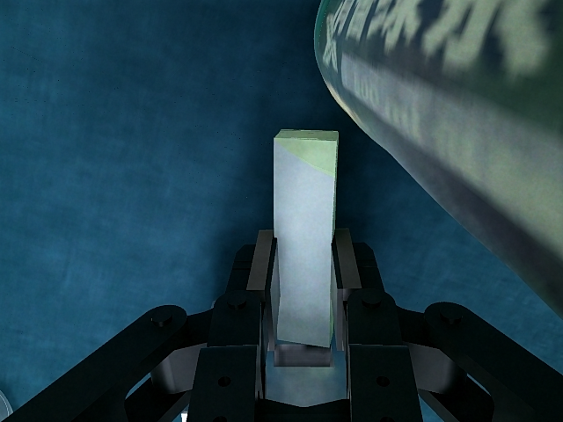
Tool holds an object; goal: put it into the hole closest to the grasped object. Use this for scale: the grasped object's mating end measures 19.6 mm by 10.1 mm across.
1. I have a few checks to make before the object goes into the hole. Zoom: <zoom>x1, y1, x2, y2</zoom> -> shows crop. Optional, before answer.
<zoom>190, 170, 440, 420</zoom>
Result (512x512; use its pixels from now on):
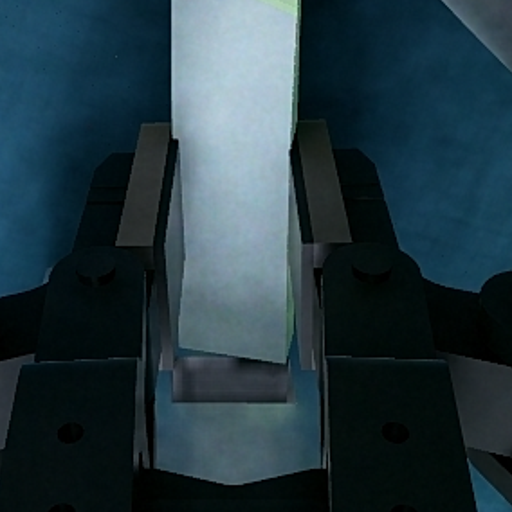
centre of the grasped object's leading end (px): (236, 340)
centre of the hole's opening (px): (231, 379)
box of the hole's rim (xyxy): [168, 356, 297, 403]
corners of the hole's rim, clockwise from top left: (170, 356), (290, 356), (297, 403), (168, 403)
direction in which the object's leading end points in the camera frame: [0.01, 0.93, 0.36]
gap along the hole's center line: 4.4 mm
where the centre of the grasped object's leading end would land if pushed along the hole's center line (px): (236, 360)
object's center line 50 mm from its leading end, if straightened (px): (240, 83)
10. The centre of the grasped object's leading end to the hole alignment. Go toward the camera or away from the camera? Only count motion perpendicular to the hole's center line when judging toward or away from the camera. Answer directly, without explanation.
toward
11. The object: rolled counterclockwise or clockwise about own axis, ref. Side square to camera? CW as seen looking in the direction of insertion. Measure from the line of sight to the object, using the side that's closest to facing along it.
clockwise
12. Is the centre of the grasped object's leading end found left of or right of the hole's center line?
right
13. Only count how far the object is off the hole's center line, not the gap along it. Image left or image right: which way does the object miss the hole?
Image right
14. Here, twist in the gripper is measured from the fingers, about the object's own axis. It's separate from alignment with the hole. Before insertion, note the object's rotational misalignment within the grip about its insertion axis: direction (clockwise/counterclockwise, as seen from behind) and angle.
Clockwise, 13°
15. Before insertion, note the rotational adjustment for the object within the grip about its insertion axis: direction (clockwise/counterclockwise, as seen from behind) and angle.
Counterclockwise, 13°
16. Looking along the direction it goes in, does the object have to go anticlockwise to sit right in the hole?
Yes
